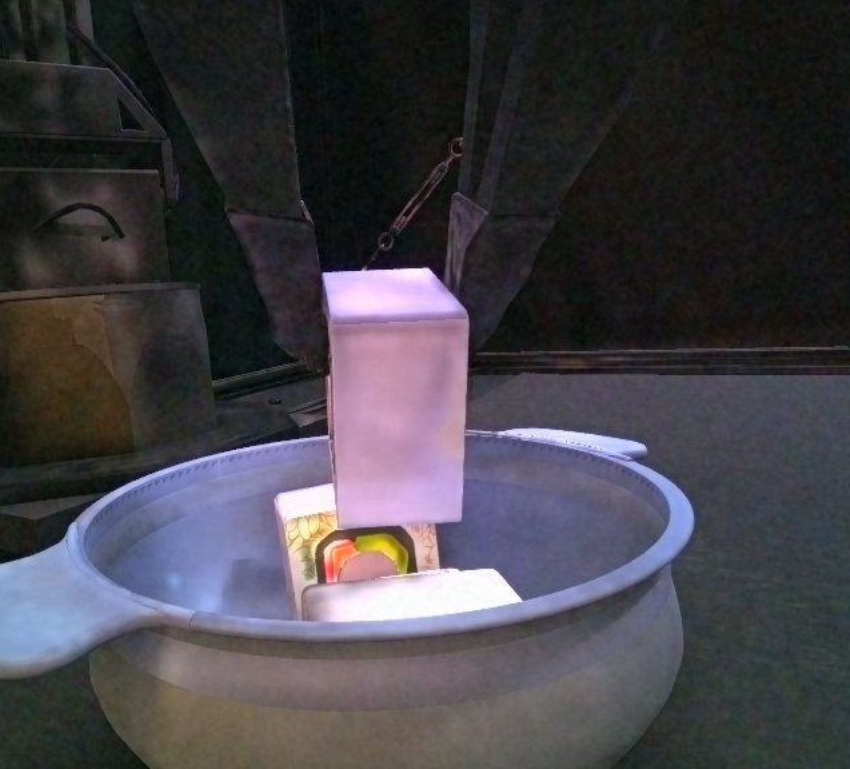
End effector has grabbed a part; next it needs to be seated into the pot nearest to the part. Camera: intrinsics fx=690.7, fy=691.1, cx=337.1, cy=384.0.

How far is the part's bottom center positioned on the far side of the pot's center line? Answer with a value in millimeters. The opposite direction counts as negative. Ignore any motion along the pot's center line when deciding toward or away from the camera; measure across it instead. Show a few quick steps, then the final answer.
Bottom at [387, 479], pot at [370, 493]
Gap along the axis ≈ 4.4 mm
Pushed straight in, it lands at [388, 500]
Its miss has a component of 8.1 px to the near side
Scale that way ≈ 1.47 px/mm
Offset = 8.1 / 1.47 = 5.5 mm
Final answer: -5.5
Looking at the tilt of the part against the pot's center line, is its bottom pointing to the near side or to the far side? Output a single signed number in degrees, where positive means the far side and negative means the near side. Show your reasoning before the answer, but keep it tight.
If it were straight, the part would be seen about 74° from end-on
It's seen about 61° from end-on
Its top leans 74 - 61 = 13° to the near side, so its bottom points to the far side
Final answer: 13
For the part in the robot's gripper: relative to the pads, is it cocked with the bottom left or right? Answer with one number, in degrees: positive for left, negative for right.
-2
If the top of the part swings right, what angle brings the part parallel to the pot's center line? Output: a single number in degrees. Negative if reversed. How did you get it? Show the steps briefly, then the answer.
Bottom at [387, 479]
30 mm back along its center line: [386, 336]
If it were straight, that would be at [376, 329]
The difference has a component of 8.4 px right
At about 5.27 px/mm, that's 8.4 / 5.27 = 1.6 mm
Its top leans asin(1.6 / 30) = 3° that way, so its bottom points left
Final answer: -3
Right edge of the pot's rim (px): [645, 475]
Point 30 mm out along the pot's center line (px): [359, 351]
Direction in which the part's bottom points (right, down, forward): [0.03, 0.93, 0.36]
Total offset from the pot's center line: 6.6 mm
